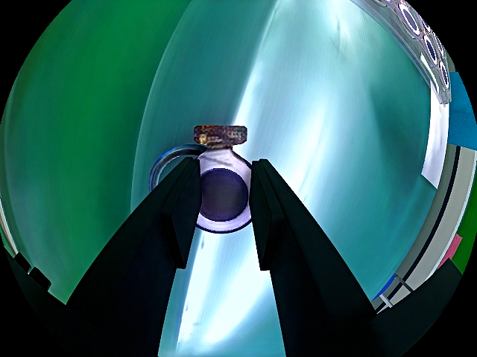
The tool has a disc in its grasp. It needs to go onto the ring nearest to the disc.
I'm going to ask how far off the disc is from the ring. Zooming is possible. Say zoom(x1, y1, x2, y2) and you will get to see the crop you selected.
zoom(120, 20, 380, 280)
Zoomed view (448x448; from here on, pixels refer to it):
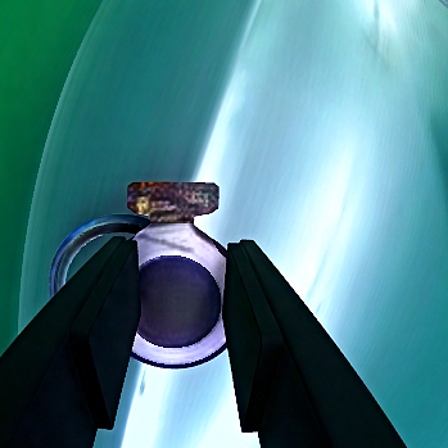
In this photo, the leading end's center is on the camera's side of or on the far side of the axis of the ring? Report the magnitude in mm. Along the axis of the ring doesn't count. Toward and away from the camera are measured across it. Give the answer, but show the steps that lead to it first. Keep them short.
Leading end at [172, 278], ring at [120, 294]
Gap along the axis ≈ 5.2 mm
Pushed straight on, it lands at [171, 273]
Its miss has a component of 32.3 px towards the camera
Scale that way ≈ 3.09 px/mm
Offset = 32.3 / 3.09 = 10.5 mm
=> camera's side, 10.5 mm
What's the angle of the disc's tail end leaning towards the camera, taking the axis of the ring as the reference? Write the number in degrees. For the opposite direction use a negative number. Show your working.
Leading end at [172, 278]
10 mm back along its center line: [169, 288]
If it were straight, that would be at [172, 290]
The difference has a component of 0.6 px towards the camera
At about 3.75 px/mm, that's 0.6 / 3.75 = 0.2 mm
Its tail end leans asin(0.2 / 10) = 1° that way, so its leading end points away from the camera
=> 1
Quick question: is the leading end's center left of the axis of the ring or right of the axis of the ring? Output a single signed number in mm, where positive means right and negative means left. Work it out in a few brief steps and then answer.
Leading end at [172, 278], ring at [120, 294]
Gap along the axis ≈ 5.2 mm
Pushed straight on, it lands at [171, 273]
Its miss has a component of 45.8 px right
Scale that way ≈ 3.25 px/mm
Offset = 45.8 / 3.25 = 14.1 mm
=> 14.1
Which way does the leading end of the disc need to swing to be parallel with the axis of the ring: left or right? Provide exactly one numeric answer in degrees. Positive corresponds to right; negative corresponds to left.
-5
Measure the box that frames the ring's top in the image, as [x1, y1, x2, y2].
[47, 215, 199, 361]
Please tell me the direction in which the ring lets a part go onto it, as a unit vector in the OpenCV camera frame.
[-0.12, -0.27, 0.95]
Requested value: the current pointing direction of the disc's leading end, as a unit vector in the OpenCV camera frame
[-0.05, -0.24, 0.97]
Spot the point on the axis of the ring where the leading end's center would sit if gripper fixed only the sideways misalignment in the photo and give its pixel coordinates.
[117, 300]
